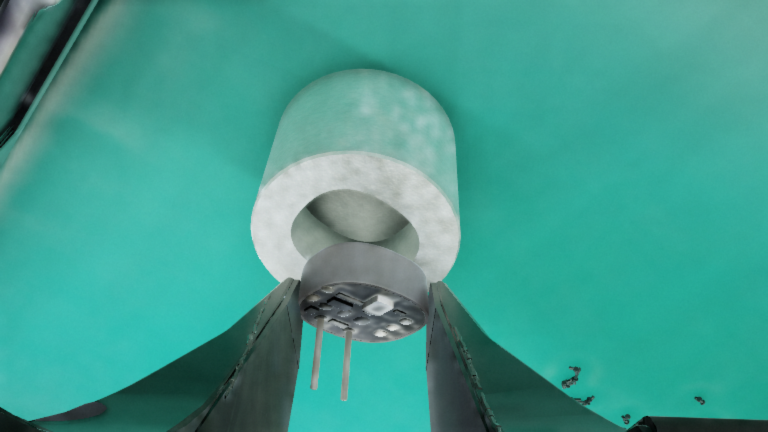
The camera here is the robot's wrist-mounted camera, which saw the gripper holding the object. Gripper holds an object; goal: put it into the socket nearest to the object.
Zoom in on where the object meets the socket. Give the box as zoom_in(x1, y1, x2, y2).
zoom_in(240, 132, 540, 432)
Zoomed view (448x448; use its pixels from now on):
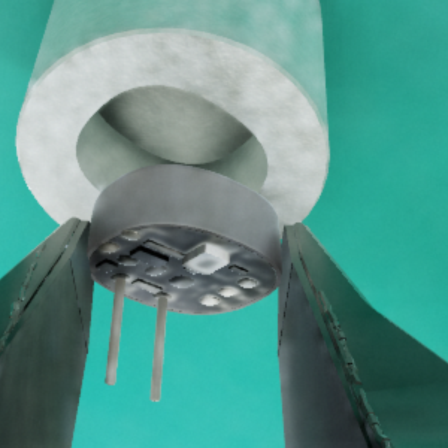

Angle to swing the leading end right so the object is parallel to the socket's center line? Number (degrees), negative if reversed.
2

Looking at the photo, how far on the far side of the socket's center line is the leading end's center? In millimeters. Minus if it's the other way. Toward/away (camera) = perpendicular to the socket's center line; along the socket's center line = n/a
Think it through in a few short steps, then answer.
Leading end at [187, 209], socket at [171, 161]
Gap along the axis ≈ 7.4 mm
Pushed straight in, it lands at [190, 176]
Its miss has a component of 12.8 px away from the camera
Scale that way ≈ 4.96 px/mm
Offset = 12.8 / 4.96 = 2.6 mm
Answer: 2.6

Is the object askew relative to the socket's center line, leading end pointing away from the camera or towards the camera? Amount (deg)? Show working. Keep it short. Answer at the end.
If it were straight, the object would be seen about 44° from end-on
It's seen about 60° from end-on
Its back end leans 60 - 44 = 16° away from the camera, so its leading end points towards the camera
Answer: 16° towards
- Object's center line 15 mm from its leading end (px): [180, 303]
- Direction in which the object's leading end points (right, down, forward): [0.04, -0.82, 0.57]
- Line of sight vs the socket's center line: 41°
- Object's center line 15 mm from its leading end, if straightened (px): [179, 286]
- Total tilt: 16°
